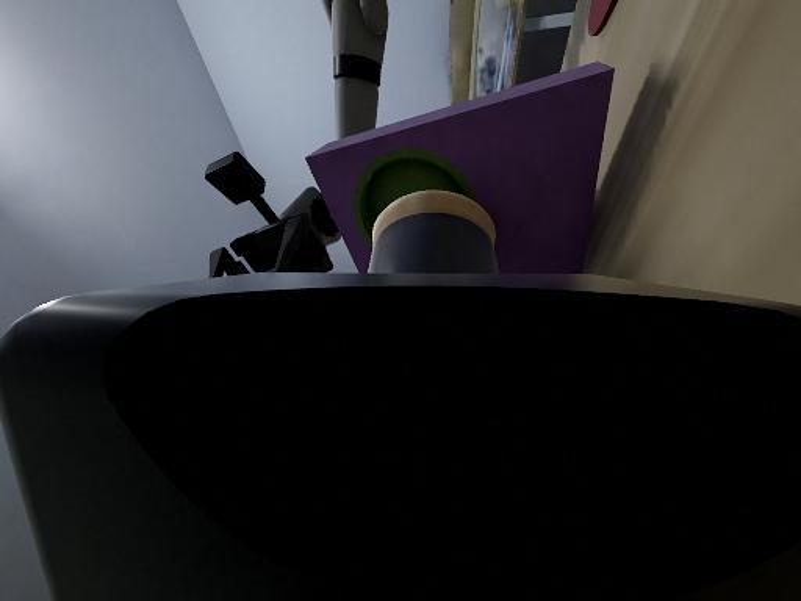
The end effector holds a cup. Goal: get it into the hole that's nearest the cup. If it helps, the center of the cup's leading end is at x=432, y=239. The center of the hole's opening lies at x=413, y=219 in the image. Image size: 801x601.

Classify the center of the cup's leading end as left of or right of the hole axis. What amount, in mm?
Right, 18 mm
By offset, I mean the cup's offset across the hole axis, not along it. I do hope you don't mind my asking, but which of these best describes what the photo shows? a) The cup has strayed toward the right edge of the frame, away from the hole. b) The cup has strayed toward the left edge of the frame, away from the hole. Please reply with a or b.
a
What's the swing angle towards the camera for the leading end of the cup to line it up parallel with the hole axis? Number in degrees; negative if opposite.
-11
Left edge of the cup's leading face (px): x=374, y=226
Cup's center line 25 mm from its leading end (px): x=431, y=268
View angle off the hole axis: 31 deg
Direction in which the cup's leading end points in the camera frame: [0.08, -0.86, 0.50]
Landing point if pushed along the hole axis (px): x=436, y=227
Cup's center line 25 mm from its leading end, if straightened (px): x=425, y=260
